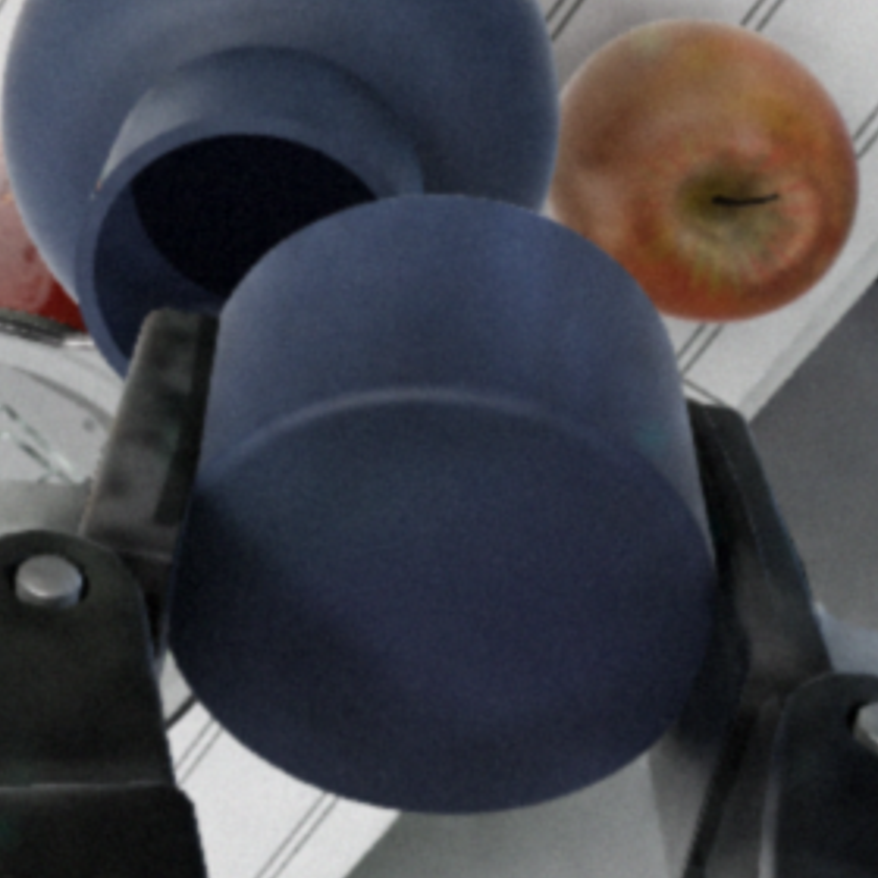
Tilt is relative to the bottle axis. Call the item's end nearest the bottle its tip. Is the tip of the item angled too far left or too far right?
Too far right
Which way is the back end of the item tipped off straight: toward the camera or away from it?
The back end is tipped away from the camera.
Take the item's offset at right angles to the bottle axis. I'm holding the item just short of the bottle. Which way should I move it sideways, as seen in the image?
Left.
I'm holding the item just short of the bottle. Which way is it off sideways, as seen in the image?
Right.
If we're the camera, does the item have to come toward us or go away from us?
away from us
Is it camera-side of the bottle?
Yes.
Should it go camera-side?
No.
